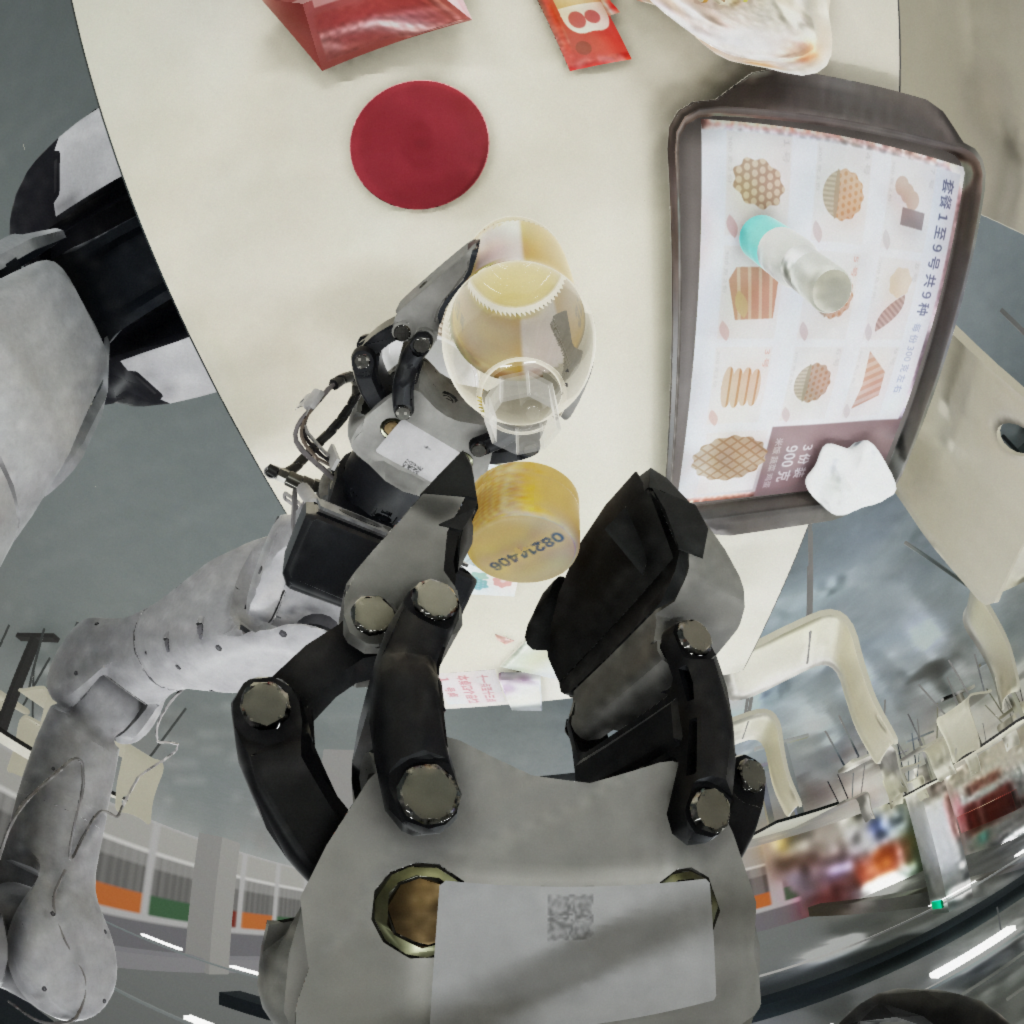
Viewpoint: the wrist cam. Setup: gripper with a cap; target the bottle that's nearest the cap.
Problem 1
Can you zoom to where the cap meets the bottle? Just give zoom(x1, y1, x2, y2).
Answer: zoom(410, 320, 680, 590)
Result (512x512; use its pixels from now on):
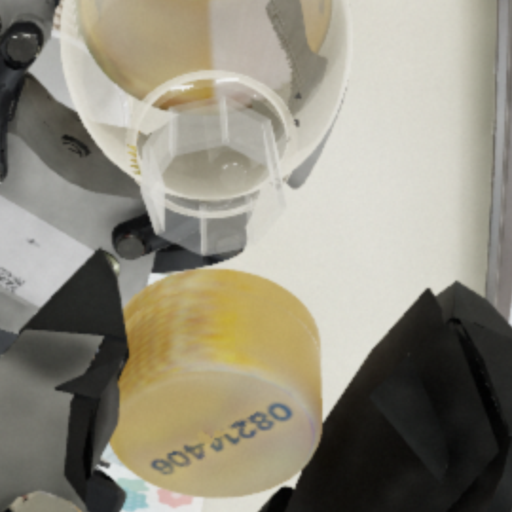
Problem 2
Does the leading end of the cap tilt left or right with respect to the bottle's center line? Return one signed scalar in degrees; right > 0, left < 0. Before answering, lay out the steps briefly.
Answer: Leading end at x=216, y=344
10 mm back along its center line: x=214, y=397
If it were straight, that would be at x=219, y=397
The difference has a component of 5.2 px left
At about 7.5 px/mm, that's 5.2 / 7.5 = 0.7 mm
Its tail end leans asin(0.7 / 10) = 4° that way, so its leading end points right
Final answer: 4
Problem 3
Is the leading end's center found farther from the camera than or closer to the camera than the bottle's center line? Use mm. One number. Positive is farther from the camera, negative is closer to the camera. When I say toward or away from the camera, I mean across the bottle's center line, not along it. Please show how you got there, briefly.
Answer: Leading end at x=216, y=344, bottle at x=214, y=200
Gap along the axis ≈ 30.5 mm
Pushed straight on, it lands at x=210, y=213
Its miss has a component of 13.3 px farther from the camera
Scale that way ≈ 4.92 px/mm
Offset = 13.3 / 4.92 = 2.7 mm
Final answer: 2.7
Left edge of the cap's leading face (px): x=114, y=344
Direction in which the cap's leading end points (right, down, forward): [0.05, -0.72, 0.69]
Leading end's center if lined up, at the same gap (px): x=221, y=330
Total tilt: 4°
